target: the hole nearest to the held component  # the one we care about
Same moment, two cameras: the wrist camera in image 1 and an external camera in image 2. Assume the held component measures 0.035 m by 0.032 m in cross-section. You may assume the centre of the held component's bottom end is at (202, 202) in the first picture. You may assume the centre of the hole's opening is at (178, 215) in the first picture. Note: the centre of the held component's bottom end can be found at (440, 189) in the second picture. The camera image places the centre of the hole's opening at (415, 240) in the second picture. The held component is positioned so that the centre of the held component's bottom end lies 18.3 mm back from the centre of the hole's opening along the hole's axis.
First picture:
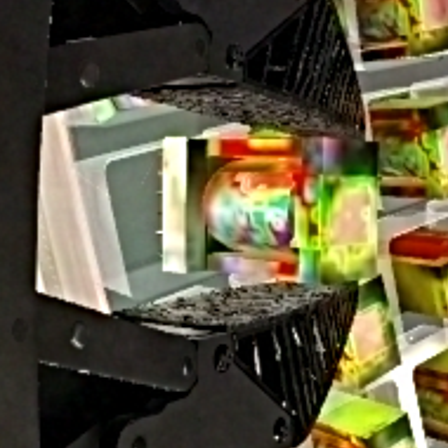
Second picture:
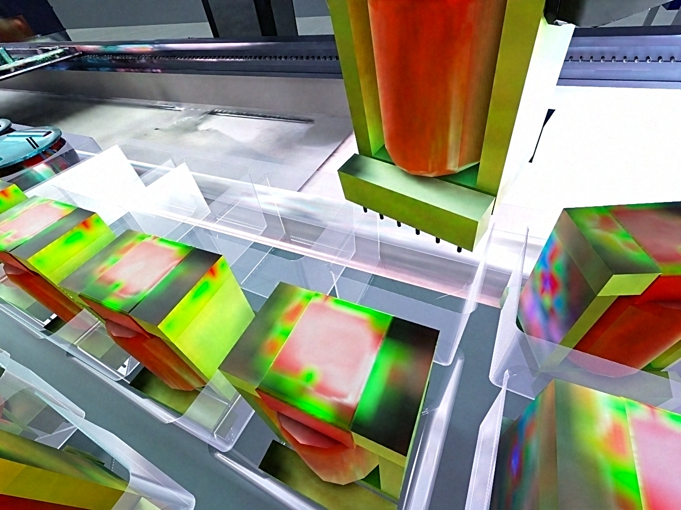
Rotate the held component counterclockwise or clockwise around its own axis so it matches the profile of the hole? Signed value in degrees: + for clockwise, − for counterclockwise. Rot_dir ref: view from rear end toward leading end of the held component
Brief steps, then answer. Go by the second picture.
Across its leading end, its midline runs from (397, 174) to (492, 206)
Matched to the hole, that would run from (391, 182) to (497, 197)
So it's rolled about 14° clockwise
Final answer: -14

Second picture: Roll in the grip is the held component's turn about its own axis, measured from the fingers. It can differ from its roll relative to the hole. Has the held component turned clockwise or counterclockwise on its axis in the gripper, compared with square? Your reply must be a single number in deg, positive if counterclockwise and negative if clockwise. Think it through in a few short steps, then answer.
Across its leading end, its midline runs from (397, 174) to (492, 206)
Square in the fingers, that would run from (398, 173) to (491, 207)
So it's rolled about 2° counterclockwise
Final answer: 2

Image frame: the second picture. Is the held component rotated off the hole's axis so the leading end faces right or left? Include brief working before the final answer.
Leading end at (440, 189)
30 mm back along its center line: (447, 62)
If it were straight, that would be at (460, 50)
The difference has a component of 12.6 px left
At about 5.89 px/mm, that's 12.6 / 5.89 = 2.1 mm
Its rear end leans asin(2.1 / 30) = 4° that way, so its leading end points right
Final answer: Right

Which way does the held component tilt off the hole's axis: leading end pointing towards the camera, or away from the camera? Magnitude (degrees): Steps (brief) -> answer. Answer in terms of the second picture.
If it were straight, the held component would be seen about 56° from end-on
It's seen about 47° from end-on
Its rear end leans 56 - 47 = 9° towards the camera, so its leading end points away from the camera
Final answer: Away, 9°
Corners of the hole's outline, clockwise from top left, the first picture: (102, 160), (224, 130), (248, 263), (133, 306)
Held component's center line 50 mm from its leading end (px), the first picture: (343, 210)
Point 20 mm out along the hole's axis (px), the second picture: (420, 182)
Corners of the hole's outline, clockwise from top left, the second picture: (377, 191), (498, 214), (473, 317), (323, 270)
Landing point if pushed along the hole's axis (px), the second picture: (433, 242)
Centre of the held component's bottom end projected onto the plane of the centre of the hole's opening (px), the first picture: (171, 199)

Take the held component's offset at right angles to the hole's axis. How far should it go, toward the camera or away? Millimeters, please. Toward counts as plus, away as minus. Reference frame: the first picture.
-2.9 mm

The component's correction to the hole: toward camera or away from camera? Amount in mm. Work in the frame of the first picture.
Away from camera, 2.9 mm.
